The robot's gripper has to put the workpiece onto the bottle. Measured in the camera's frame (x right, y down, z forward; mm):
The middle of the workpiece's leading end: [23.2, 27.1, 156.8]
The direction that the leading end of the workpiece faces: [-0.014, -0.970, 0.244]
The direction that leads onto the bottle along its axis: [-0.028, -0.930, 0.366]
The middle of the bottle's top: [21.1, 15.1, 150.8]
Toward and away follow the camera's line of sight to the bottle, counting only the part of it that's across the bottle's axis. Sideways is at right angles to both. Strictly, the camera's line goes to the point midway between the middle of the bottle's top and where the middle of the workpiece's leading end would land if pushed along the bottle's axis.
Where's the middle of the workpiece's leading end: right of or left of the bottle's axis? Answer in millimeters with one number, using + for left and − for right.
0
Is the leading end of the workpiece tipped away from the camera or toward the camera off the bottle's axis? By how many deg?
toward, 7°
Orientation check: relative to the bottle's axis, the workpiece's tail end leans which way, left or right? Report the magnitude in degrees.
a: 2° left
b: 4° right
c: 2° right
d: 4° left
a
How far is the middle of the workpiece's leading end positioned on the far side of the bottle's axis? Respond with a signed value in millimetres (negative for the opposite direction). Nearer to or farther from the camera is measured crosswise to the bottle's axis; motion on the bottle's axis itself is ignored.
10
